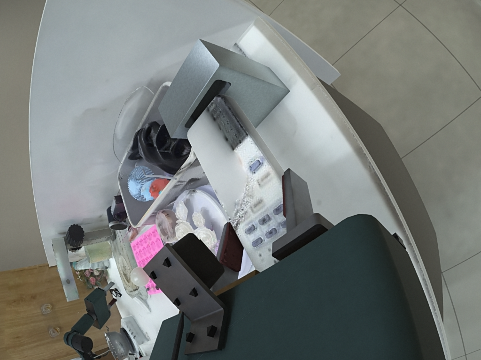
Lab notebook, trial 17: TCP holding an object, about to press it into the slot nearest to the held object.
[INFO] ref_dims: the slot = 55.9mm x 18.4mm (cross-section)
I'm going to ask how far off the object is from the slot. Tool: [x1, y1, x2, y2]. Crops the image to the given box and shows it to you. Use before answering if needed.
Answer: [80, 70, 300, 290]
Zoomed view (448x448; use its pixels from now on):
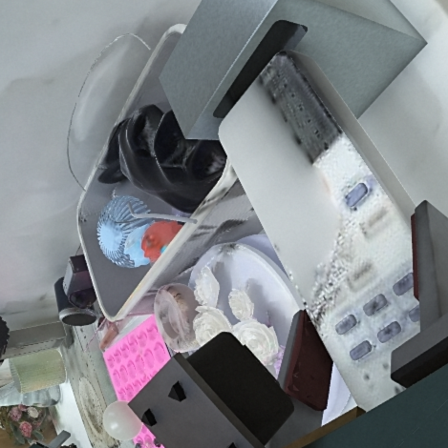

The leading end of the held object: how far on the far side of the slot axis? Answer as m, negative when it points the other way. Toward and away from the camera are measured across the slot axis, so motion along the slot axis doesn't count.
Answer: 0.0089

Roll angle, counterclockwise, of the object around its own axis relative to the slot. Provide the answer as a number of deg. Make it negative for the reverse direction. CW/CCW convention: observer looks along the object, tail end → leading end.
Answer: -5

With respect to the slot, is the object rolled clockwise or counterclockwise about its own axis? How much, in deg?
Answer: clockwise, 5 degrees
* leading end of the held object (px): [258, 90]
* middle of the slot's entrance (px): [258, 73]
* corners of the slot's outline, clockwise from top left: [277, 18], [310, 27], [242, 119], [210, 117]
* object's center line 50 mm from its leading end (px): [311, 179]
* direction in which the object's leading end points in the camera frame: [-0.47, -0.81, 0.33]
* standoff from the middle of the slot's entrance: 0.0016 m
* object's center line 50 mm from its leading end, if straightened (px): [311, 180]
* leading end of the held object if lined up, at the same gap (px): [259, 75]
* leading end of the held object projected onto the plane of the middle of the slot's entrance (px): [257, 88]
